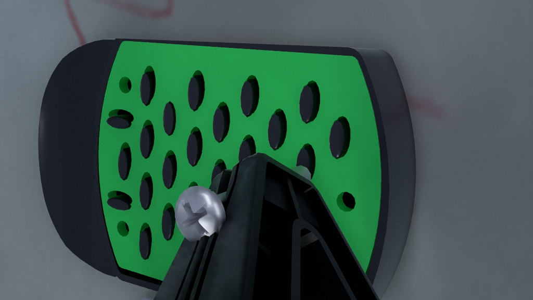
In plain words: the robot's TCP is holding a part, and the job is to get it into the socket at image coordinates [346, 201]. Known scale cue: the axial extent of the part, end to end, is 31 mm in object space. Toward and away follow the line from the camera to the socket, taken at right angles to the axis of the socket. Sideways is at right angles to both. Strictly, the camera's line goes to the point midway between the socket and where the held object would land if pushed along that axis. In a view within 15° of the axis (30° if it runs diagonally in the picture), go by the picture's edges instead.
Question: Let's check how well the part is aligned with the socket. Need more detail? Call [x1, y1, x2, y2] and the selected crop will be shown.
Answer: [180, 10, 410, 240]
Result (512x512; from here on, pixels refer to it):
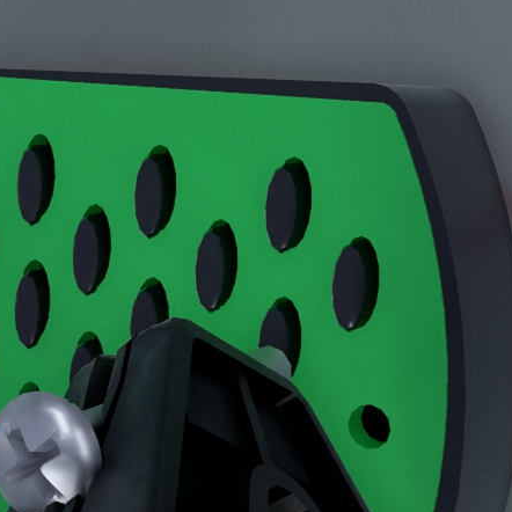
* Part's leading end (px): (269, 370)
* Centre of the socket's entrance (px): (369, 426)
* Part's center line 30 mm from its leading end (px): (40, 460)
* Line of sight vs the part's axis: 28 degrees
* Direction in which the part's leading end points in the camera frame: [0.49, -0.14, 0.86]
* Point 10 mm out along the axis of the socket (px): (325, 448)
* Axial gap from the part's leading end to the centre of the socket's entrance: 25.6 mm
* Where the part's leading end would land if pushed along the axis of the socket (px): (394, 326)
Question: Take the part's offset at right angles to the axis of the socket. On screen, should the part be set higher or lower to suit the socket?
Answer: lower
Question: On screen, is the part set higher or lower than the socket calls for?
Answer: higher
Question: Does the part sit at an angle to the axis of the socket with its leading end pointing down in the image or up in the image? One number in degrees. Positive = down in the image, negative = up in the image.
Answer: -1
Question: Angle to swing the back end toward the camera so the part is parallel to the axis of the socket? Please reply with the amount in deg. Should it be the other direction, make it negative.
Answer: -1
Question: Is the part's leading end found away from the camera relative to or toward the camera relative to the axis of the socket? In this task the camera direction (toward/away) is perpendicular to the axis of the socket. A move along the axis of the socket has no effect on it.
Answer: Toward
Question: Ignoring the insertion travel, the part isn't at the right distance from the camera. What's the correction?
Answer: Move it farther from the camera.
